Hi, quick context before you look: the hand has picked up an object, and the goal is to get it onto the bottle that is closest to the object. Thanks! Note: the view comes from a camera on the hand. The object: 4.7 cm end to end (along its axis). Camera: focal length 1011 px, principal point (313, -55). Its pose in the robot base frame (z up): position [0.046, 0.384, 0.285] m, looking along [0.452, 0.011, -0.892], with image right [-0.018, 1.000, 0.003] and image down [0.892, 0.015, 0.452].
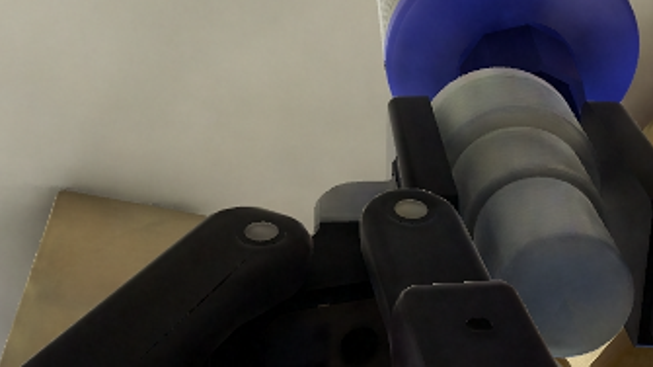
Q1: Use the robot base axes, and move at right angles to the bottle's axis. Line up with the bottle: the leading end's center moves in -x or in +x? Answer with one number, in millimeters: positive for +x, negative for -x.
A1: 3
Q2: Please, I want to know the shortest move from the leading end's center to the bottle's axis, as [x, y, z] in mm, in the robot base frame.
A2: [2.9, 8.4, 0.0]
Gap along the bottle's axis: 12 mm
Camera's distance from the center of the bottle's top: 19.1 cm
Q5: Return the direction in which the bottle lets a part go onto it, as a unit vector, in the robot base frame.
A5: [0.00, 0.00, -1.00]
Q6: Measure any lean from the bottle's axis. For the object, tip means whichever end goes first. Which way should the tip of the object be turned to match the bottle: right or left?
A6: Right
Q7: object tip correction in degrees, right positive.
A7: 4
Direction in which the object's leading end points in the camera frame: [0.00, -0.21, 0.98]
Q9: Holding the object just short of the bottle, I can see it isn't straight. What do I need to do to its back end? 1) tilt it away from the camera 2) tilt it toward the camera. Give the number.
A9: 1
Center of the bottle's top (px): (529, 115)
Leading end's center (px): (495, 143)
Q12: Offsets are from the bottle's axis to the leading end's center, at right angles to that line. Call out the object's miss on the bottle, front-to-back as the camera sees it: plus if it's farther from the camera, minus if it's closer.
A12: -5 mm
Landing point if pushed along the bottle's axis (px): (485, 102)
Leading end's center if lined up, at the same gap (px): (543, 157)
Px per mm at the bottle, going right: 5.6
